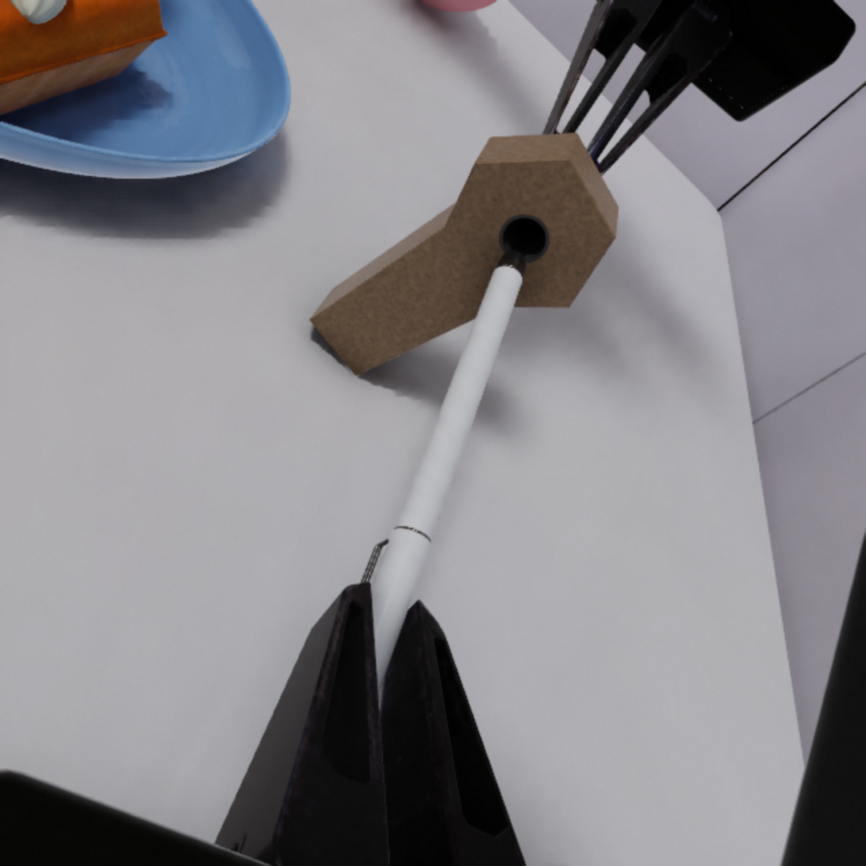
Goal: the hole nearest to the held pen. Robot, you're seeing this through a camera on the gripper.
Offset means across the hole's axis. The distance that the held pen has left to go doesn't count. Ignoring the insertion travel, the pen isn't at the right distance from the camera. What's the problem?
It's too far from the camera.
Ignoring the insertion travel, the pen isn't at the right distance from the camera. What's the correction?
Bring it closer to the camera.
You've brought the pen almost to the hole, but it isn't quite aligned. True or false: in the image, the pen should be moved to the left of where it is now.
False
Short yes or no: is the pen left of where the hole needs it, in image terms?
Yes
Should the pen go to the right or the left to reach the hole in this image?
The right
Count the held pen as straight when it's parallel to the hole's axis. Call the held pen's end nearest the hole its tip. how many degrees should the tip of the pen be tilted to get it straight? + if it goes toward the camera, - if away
-21°
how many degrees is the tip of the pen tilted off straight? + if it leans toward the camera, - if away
+21°
